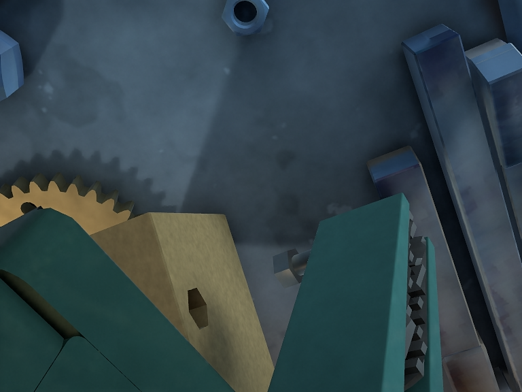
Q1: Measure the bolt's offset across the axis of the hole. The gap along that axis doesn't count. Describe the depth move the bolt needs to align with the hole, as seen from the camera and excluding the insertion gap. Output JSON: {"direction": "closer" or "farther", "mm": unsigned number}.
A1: {"direction": "closer", "mm": 3.5}

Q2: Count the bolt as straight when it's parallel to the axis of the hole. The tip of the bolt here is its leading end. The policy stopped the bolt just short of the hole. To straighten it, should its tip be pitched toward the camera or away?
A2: Its tip should be pitched toward the camera.

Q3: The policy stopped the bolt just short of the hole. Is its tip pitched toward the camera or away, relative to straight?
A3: Its tip is pitched away from the camera.

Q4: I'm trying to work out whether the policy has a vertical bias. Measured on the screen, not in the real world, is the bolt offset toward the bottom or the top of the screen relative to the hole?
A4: Top
